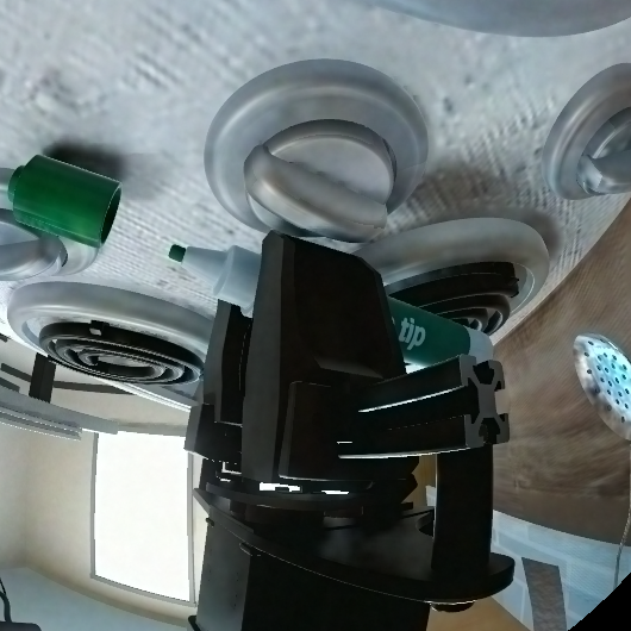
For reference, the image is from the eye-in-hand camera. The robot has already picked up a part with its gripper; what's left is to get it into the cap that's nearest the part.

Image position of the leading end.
(169, 250)
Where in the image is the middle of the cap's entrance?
(111, 215)
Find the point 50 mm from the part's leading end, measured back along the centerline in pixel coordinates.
(347, 314)
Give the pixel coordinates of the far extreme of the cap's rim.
(114, 217)
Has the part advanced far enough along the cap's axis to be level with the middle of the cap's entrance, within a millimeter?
no
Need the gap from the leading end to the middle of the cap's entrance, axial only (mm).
16.4 mm
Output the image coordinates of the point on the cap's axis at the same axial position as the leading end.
(173, 236)
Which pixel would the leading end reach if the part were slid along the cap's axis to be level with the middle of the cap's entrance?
(104, 228)
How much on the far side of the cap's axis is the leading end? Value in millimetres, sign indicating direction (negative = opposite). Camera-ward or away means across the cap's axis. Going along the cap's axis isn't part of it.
-3.3
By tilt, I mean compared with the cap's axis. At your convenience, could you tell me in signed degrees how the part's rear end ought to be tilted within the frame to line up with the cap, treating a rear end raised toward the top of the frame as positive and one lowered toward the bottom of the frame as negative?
+3.2°
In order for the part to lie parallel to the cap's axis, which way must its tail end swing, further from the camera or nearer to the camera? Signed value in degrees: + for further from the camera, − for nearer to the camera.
+2.0
